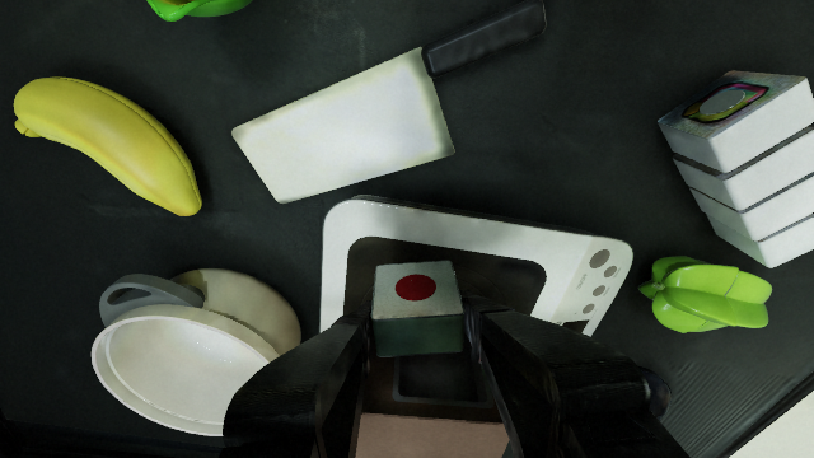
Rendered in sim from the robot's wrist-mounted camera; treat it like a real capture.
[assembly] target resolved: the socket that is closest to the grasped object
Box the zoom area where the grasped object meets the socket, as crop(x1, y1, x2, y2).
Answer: crop(280, 178, 560, 458)
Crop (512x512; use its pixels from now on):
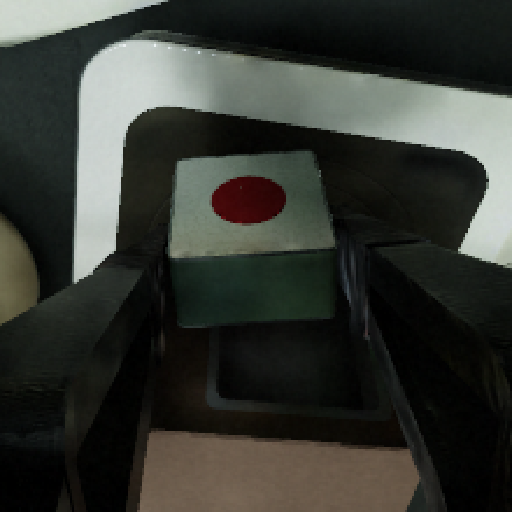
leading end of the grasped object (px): (252, 264)
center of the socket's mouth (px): (293, 333)
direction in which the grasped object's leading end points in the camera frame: [0.06, 0.87, 0.48]
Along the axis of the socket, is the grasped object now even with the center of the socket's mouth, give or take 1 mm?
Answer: no
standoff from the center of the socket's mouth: 13.4 mm
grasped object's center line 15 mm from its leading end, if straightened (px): (258, 220)
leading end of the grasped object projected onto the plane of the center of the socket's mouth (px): (247, 300)
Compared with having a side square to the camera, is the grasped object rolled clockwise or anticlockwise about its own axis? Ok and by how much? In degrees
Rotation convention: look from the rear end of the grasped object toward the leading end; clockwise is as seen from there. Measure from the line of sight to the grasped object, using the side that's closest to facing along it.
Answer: 1° anticlockwise
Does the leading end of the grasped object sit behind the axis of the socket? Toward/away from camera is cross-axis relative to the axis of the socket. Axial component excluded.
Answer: yes
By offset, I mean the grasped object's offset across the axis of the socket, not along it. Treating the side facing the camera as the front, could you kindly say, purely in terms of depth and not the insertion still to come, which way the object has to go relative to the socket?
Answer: Toward the front
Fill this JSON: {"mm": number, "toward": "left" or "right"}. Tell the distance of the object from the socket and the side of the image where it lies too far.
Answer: {"mm": 13.4, "toward": "left"}
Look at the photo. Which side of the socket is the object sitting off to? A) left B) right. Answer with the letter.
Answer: A
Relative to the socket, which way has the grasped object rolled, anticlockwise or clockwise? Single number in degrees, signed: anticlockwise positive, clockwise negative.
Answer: 3
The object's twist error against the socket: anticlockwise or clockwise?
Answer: The twist error is anticlockwise.
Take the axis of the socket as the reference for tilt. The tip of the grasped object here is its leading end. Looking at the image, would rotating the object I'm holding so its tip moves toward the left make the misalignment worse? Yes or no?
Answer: No
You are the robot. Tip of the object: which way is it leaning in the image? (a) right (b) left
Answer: a
